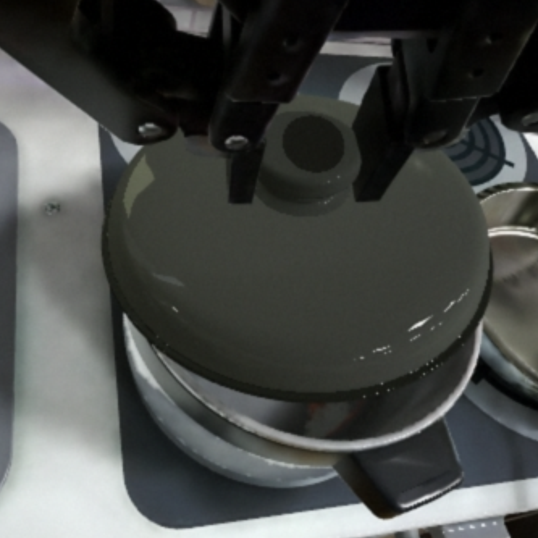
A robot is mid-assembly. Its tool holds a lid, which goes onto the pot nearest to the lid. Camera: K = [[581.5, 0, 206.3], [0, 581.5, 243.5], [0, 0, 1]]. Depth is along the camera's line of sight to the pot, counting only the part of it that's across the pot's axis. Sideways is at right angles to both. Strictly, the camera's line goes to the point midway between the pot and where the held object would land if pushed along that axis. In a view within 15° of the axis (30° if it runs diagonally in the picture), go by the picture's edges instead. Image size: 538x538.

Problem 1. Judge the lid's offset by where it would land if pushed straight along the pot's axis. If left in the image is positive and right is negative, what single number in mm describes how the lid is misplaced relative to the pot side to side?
+10.6 mm
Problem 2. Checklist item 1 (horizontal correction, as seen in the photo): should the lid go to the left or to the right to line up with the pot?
Right
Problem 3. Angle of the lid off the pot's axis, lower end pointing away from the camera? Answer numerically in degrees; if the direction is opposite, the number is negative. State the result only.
-1
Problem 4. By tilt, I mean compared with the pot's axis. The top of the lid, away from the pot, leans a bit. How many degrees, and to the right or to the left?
13° to the left
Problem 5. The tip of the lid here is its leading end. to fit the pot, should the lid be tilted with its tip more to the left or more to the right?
left
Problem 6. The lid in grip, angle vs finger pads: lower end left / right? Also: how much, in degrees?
0 deg
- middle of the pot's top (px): (310, 262)
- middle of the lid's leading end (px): (292, 229)
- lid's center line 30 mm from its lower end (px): (303, 157)
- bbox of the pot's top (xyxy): [127, 130, 483, 448]
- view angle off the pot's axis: 38 deg
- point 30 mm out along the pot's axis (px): (343, 209)
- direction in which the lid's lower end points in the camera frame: [0.00, 0.66, 0.75]
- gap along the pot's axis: 14.1 mm
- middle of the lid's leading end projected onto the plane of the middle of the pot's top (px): (279, 253)
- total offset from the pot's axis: 11.0 mm
